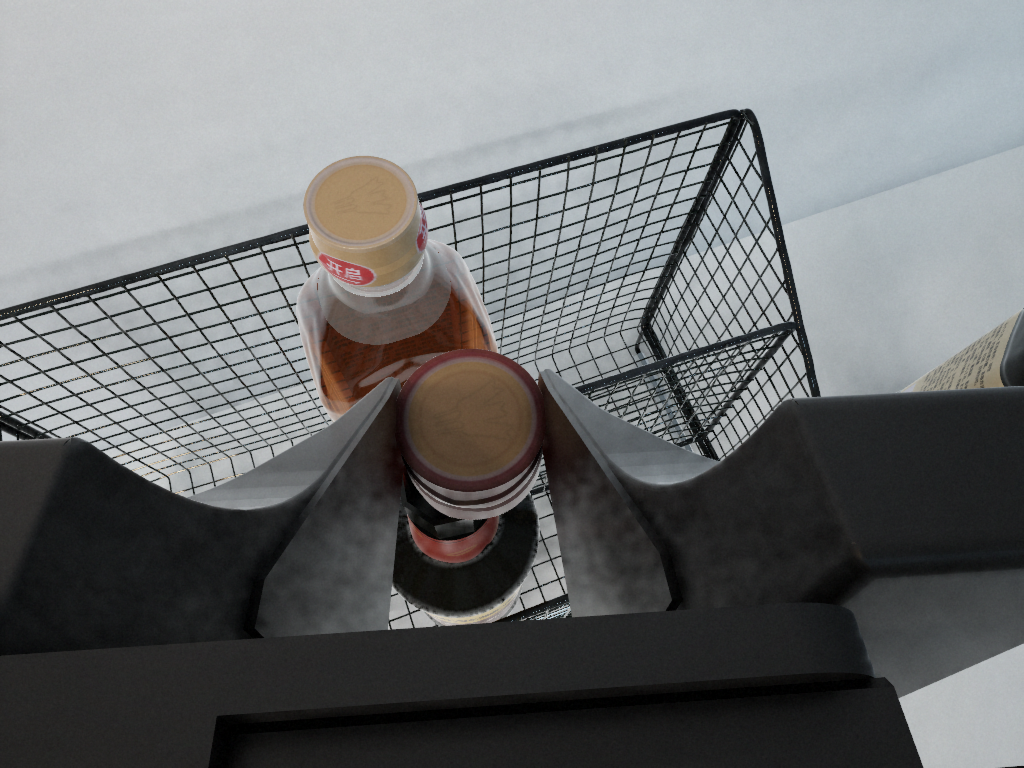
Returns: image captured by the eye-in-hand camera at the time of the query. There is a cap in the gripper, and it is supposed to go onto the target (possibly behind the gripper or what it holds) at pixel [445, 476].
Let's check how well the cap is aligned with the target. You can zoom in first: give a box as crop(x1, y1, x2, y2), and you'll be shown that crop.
crop(310, 290, 590, 570)
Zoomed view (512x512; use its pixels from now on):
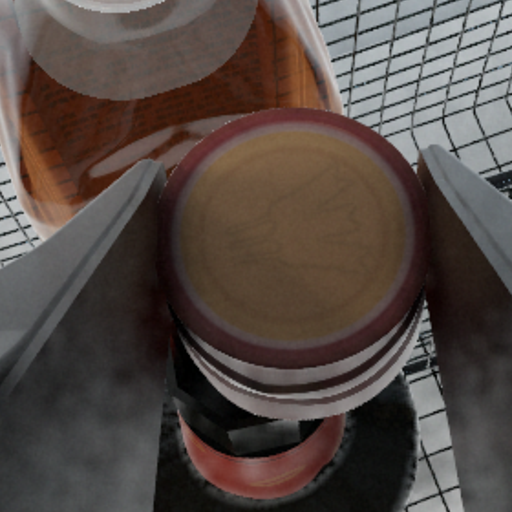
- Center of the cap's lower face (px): (300, 301)
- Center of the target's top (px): (246, 340)
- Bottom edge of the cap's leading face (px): (297, 423)
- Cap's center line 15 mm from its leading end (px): (295, 260)
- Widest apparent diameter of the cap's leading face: 245 px
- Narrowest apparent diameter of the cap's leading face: 231 px
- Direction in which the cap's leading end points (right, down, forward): [-0.01, 0.42, 0.91]
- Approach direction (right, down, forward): [-0.03, 0.38, 0.92]
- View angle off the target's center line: 15°
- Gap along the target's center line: 26.0 mm
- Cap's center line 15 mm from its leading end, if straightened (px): (297, 265)
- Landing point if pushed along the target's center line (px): (304, 351)
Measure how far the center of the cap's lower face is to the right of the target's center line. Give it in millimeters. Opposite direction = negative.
8.6
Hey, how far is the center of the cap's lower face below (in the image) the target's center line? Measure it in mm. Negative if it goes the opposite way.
1.6
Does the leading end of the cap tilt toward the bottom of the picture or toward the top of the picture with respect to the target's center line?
Down
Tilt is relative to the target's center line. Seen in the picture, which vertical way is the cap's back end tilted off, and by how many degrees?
Up, 2°
